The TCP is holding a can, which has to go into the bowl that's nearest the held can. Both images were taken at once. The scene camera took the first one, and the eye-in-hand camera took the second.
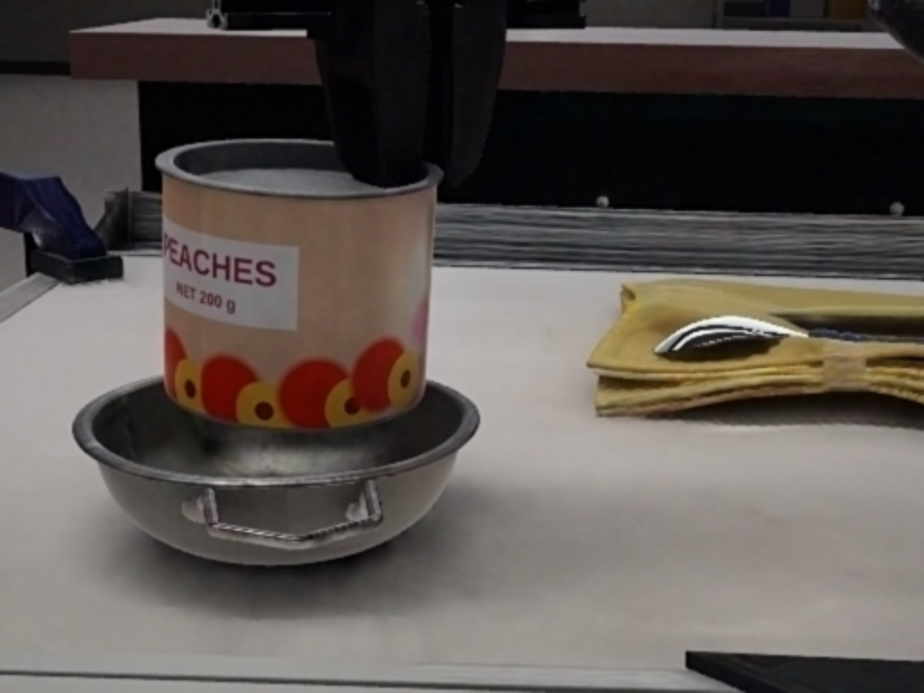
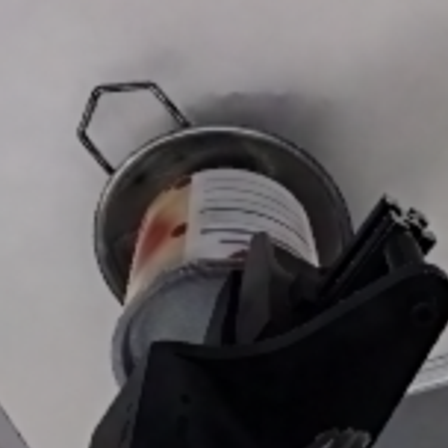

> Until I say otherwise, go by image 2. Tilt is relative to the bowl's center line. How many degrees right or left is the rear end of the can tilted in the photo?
4° right.
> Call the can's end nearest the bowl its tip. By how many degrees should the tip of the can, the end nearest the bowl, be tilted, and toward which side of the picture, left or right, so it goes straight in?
4° to the right
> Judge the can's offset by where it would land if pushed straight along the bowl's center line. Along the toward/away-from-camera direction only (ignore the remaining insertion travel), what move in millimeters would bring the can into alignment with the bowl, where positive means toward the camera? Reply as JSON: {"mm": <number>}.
{"mm": -5.2}
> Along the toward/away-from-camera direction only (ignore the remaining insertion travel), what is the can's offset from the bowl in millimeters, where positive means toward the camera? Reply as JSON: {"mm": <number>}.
{"mm": 5.2}
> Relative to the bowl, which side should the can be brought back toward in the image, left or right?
Left
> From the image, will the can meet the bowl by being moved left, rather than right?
Yes
